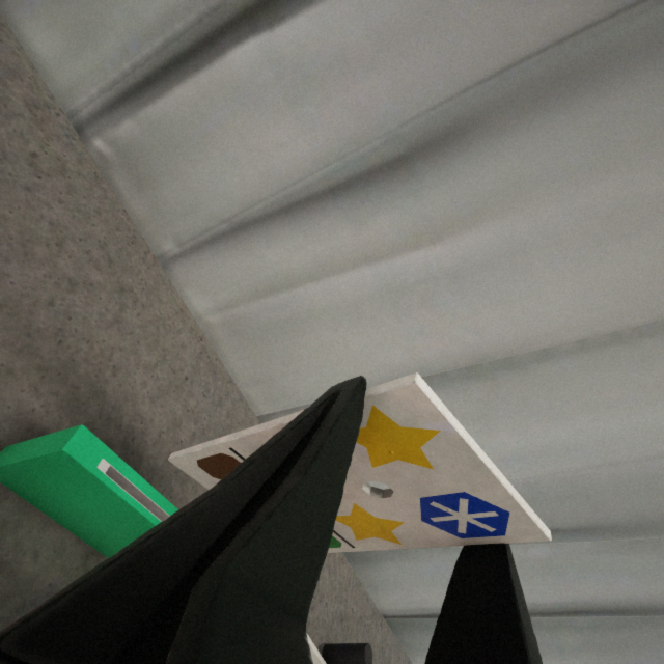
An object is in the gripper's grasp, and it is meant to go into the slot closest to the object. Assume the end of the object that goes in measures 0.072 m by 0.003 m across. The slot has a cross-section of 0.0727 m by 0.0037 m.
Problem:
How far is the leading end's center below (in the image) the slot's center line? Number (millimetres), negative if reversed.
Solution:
0

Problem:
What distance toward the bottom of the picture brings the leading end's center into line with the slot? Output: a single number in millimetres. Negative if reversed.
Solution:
0

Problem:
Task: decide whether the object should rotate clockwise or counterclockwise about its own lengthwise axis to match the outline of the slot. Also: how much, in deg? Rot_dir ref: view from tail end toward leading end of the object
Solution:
0.3 degrees clockwise

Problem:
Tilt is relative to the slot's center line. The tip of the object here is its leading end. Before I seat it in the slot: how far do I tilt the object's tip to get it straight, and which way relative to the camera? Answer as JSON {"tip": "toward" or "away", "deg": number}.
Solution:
{"tip": "toward", "deg": 15.5}

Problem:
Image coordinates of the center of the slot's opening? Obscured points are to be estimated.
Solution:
(167, 519)

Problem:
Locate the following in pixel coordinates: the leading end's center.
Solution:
(239, 507)

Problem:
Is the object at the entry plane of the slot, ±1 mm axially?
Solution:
No

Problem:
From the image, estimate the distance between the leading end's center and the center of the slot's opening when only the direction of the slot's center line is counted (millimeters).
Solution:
38

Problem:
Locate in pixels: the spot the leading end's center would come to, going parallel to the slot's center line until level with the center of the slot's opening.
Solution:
(167, 519)

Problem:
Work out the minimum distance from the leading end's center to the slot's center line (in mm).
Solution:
0
